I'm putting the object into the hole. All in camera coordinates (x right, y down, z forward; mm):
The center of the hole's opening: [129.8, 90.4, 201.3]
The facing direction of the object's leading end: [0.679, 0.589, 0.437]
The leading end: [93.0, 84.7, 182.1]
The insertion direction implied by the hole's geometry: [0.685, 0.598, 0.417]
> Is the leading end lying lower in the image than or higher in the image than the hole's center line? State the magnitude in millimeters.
12.5 mm lower

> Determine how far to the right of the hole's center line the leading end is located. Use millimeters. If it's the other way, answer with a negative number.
-16.1

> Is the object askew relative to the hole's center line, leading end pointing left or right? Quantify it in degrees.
0 degrees

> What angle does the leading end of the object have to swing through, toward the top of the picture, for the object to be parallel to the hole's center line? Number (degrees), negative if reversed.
-1
